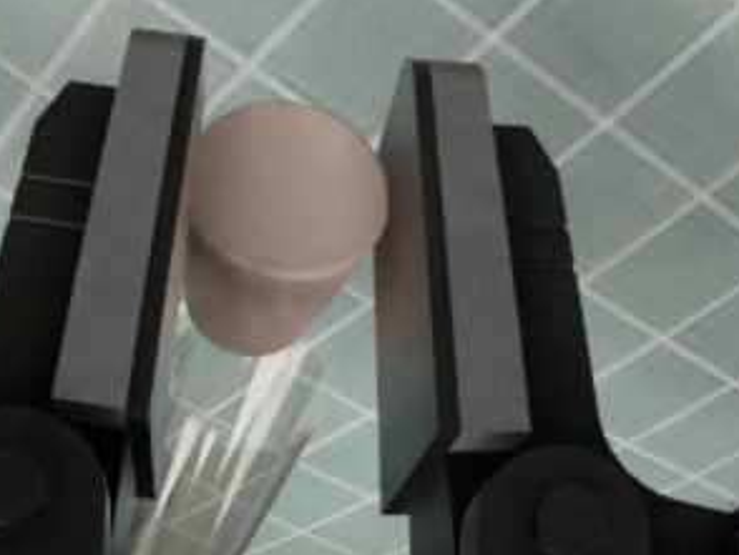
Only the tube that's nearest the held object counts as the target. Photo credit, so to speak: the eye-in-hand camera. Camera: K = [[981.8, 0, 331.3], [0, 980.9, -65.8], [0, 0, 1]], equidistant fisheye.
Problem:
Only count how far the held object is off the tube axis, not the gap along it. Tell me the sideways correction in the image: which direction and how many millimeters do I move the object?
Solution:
Right, 3.3 mm
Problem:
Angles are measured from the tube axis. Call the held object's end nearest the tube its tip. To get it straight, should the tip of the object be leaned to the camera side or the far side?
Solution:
Lean it 14° to the camera side.
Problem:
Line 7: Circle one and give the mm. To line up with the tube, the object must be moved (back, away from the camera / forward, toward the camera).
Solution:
Forward, toward the camera, 7.2 mm
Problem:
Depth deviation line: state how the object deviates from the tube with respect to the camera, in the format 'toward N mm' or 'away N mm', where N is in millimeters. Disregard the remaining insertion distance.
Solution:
away 7.2 mm
